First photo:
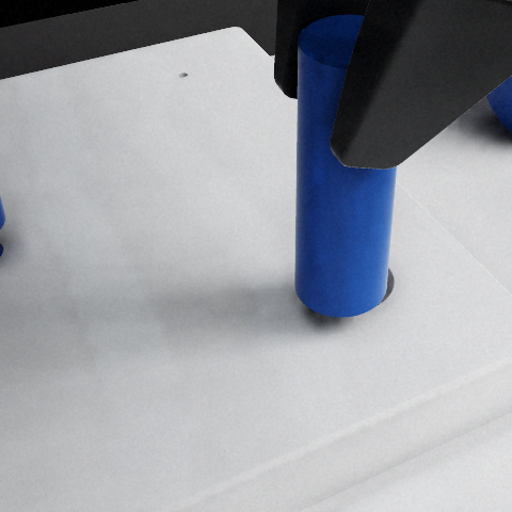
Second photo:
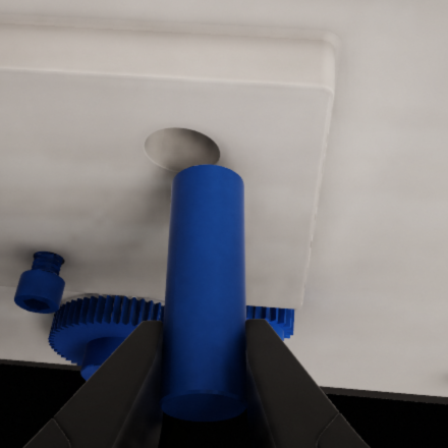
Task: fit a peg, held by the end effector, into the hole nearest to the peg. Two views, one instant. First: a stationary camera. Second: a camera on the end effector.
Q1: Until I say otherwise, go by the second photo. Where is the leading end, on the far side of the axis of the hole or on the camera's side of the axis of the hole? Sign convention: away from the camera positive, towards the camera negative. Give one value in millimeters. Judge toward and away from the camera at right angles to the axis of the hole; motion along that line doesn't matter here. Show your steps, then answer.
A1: The second photo: leading end at (208, 184), hole at (181, 151)
The first photo: leading end at (340, 285), hole at (348, 281)
Let g be the gap along the axis, d the offset away from the second photo's camera, and s the offset to the right in the second photo
s ≈ 6.8 mm
In the second photo it looks 6.4 mm out along the axis: 0.82 g + 0.57 d - 0.01 s = 6.4
In the first photo it looks -1.3 mm across the axis (right is positive): -0.96 d + 0.3 s = -1.3
Solving: g = 5.5 mm, d = 3.5 mm
Answer: 3.5
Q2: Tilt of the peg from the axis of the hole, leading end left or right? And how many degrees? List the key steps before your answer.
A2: Leading end at (208, 184)
30 mm back along its center line: (205, 308)
If it were straight, that would be at (191, 310)
The difference has a component of 13.0 px right
At about 5.04 px/mm, that's 13.0 / 5.04 = 2.6 mm
Its back end leans asin(2.6 / 30) = 5° that way, so its leading end points left
Answer: Left, 5°
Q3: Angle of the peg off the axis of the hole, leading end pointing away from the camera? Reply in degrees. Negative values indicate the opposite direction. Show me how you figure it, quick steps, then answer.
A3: Leading end at (208, 184)
30 mm back along its center line: (205, 308)
If it were straight, that would be at (191, 310)
The difference has a component of 3.2 px towards the camera
At about 2.03 px/mm, that's 3.2 / 2.03 = 1.6 mm
Its back end leans asin(1.6 / 30) = 3° that way, so its leading end points away from the camera
Answer: 3
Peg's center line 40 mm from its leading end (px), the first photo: (350, 93)
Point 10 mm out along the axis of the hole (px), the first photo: (346, 238)
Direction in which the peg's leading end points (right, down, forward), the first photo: [-0.07, 0.84, 0.54]
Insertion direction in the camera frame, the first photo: [0.01, 0.87, 0.49]
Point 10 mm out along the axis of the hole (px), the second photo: (175, 189)
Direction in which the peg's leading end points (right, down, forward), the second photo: [0.00, -0.79, 0.61]
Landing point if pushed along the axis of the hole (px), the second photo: (210, 164)
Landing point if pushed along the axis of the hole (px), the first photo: (342, 309)
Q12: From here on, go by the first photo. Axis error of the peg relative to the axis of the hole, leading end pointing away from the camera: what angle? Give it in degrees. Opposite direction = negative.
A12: 4
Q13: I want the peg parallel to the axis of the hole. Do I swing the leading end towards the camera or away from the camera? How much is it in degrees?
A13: Towards, 4°
